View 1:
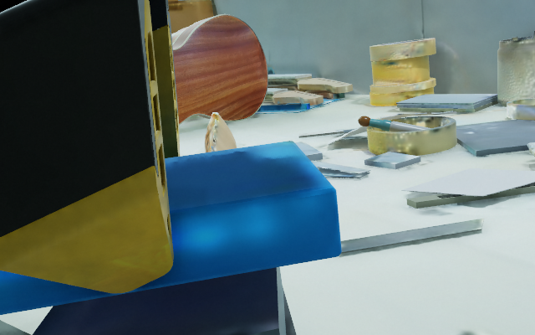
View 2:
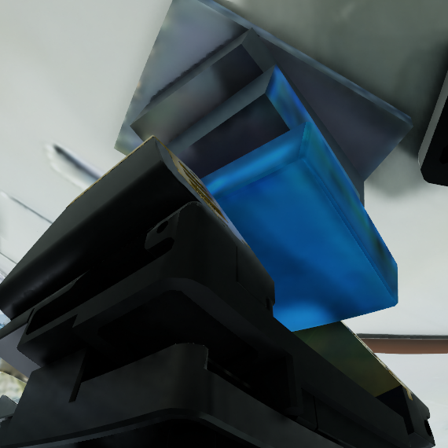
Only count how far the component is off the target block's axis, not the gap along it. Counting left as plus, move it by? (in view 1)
0.8 mm

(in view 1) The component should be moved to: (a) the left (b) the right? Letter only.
a

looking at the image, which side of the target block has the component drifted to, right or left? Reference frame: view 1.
right

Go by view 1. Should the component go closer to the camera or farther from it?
Closer

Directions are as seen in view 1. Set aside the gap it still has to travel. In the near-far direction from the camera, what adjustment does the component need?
Move it nearer the camera.
